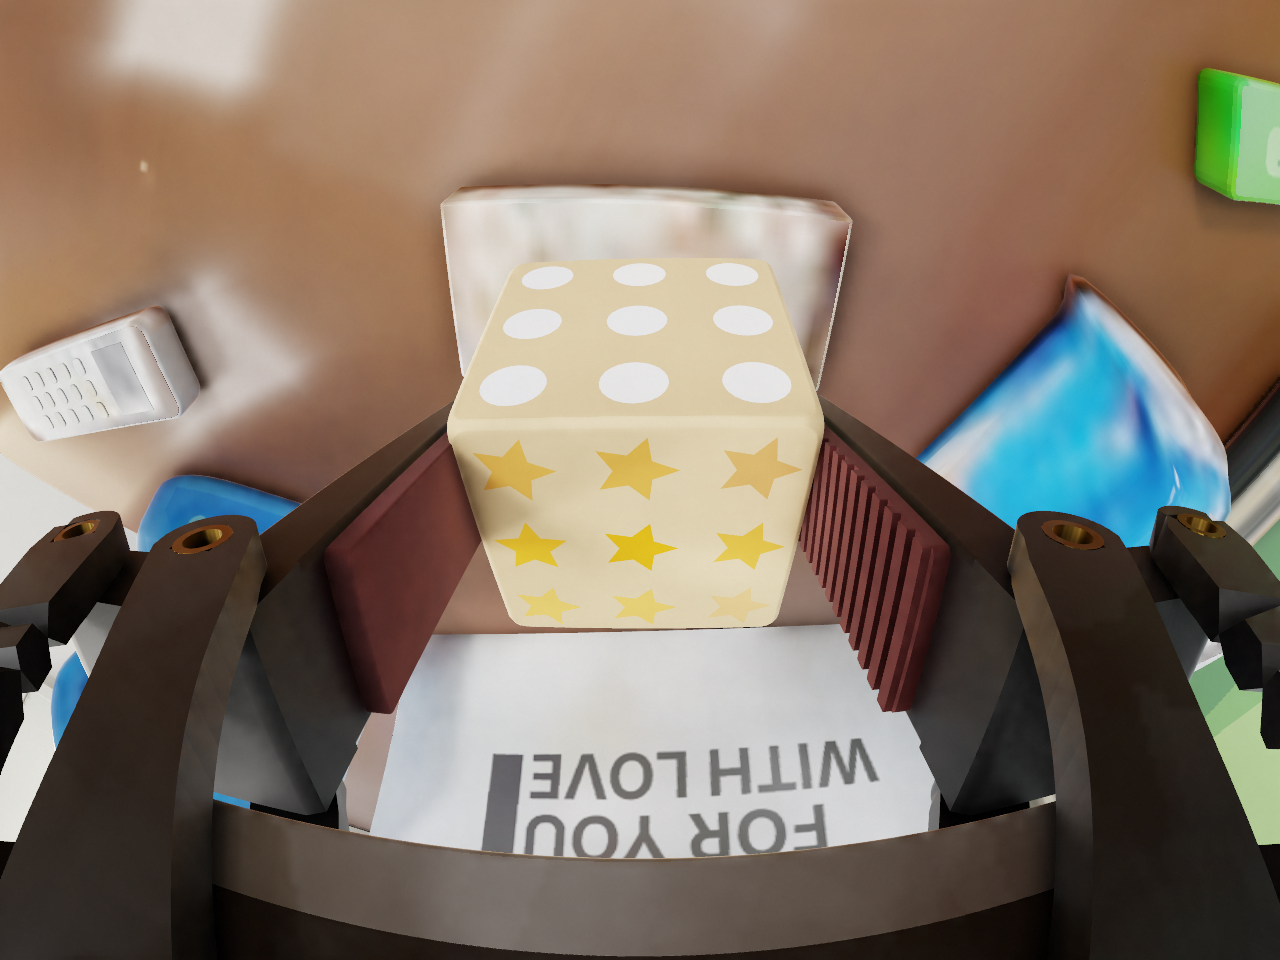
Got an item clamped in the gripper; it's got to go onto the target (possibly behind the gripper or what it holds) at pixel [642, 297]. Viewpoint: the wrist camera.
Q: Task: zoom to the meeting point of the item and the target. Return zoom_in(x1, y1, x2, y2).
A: zoom_in(410, 90, 1080, 760)
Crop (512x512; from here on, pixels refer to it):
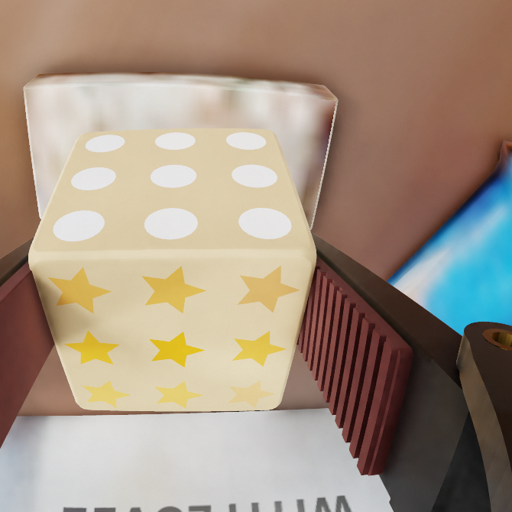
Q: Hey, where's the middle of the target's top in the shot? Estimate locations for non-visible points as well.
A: (177, 158)
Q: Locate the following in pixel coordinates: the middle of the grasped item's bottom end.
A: (178, 208)
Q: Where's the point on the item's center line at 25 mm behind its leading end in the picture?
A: (177, 259)
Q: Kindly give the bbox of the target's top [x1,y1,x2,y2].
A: [21, 85, 340, 232]
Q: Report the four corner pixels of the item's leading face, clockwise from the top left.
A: (77, 131), (275, 127), (259, 273), (102, 275)
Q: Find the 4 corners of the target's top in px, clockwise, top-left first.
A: (21, 85), (340, 98), (312, 232), (38, 221)
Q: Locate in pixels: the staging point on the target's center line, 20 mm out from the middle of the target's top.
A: (176, 181)
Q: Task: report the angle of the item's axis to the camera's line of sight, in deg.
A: 34
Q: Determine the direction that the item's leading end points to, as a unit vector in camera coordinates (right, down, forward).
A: [0.02, -0.71, 0.71]
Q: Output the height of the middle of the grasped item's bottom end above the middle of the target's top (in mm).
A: 38.1
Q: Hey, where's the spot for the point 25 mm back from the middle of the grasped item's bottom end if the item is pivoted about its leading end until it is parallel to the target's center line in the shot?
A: (176, 254)
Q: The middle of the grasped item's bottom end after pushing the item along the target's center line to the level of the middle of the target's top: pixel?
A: (180, 159)
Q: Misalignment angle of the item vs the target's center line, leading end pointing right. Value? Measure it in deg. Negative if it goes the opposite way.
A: -1
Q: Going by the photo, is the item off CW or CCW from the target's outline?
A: It's off 3° CCW.
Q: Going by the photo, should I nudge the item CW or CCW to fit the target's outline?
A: Nudge it 3° CW.
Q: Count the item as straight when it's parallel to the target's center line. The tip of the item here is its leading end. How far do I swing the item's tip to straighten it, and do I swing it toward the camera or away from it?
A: 4°, away from the camera
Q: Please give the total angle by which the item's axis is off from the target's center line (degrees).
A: 4
